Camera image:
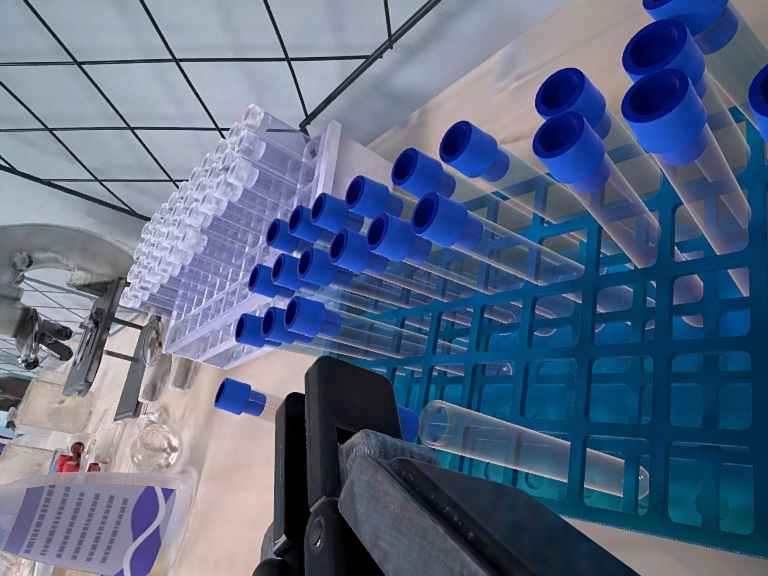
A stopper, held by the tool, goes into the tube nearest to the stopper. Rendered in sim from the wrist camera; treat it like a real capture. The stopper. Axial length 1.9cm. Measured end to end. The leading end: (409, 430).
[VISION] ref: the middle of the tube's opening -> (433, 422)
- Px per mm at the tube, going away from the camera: 2.7
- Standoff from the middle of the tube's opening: 2 mm
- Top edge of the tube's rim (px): (438, 403)
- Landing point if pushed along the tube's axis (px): (414, 431)
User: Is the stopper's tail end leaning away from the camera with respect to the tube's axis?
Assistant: Yes
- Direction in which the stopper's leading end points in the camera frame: [0.84, 0.40, 0.37]
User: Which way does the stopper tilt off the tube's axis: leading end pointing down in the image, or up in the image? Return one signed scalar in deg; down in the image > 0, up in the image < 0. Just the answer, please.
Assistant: 4.4
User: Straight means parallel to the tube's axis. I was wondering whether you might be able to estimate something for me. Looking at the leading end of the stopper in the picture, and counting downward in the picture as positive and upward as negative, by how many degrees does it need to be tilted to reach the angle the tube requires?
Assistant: -4.4°
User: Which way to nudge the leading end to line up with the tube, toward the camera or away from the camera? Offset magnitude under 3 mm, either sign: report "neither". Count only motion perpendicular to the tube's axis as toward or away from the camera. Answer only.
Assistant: Toward
